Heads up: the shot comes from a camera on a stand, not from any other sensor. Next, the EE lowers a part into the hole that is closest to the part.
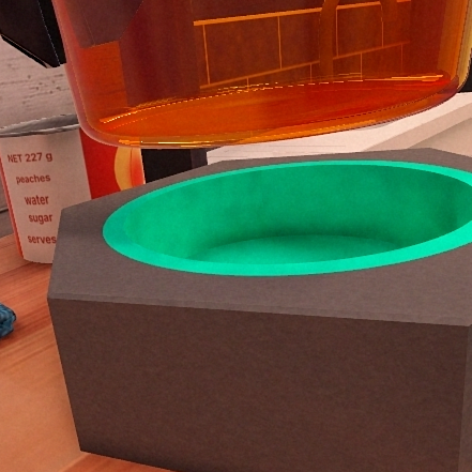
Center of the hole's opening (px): (286, 202)
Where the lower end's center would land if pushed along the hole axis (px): (264, 216)
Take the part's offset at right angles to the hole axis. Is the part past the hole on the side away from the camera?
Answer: No
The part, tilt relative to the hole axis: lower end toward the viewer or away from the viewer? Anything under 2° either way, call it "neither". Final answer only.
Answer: neither
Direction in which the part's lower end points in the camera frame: [0.14, 0.93, 0.35]
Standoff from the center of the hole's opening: 24 mm
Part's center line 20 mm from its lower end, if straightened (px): (251, 17)
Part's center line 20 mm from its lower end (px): (252, 17)
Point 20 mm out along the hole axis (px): (282, 122)
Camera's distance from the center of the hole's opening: 14.2 cm
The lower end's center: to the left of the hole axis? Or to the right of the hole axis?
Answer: Left
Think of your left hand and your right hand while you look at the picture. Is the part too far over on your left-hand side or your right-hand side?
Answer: It's too far over on the left-hand side.
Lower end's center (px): (257, 114)
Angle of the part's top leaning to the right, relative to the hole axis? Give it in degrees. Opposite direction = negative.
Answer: 1
